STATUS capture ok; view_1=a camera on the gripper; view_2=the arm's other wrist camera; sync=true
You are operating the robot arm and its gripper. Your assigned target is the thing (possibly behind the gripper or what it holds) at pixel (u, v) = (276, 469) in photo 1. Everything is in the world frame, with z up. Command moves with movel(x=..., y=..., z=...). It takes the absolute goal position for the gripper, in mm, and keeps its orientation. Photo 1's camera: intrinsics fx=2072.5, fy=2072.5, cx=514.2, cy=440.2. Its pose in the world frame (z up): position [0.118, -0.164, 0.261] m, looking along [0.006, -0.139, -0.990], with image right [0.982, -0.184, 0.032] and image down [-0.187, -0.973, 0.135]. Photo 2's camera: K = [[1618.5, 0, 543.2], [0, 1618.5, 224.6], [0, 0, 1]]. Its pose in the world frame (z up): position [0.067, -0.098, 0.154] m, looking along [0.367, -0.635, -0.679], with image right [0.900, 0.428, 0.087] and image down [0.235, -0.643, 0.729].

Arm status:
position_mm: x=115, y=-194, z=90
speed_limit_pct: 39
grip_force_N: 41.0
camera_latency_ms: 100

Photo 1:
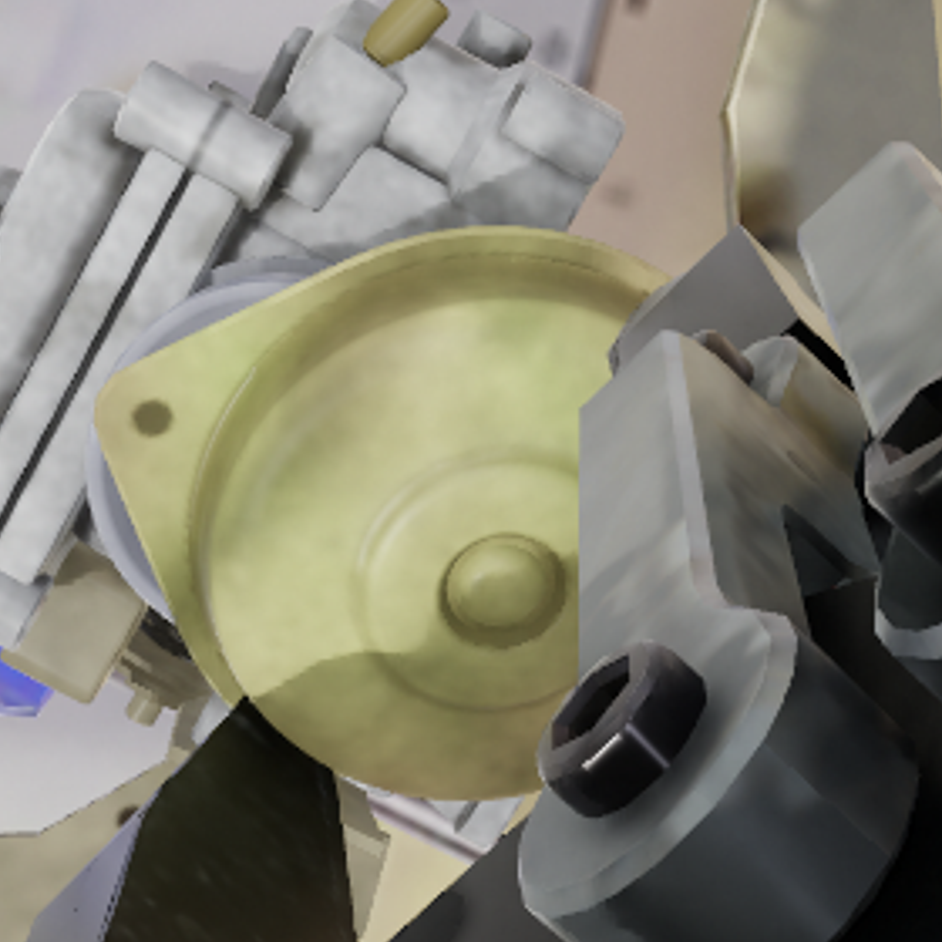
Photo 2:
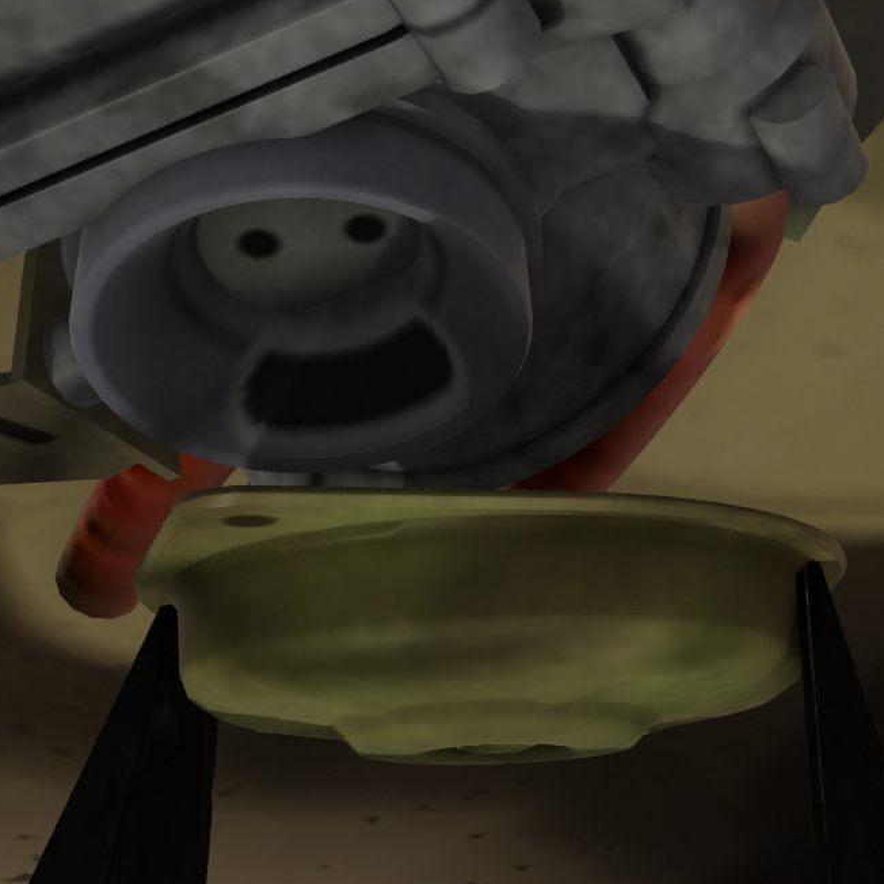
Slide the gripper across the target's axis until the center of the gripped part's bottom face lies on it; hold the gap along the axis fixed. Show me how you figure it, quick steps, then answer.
Now at x=115, y=-194, z=90
Move by x=-17, y=6, z=0
x: 115 - 17 = 98
y: -194 + 6 = -188
z: 90 + 0 = 90
Answer: movel(x=98, y=-188, z=90)
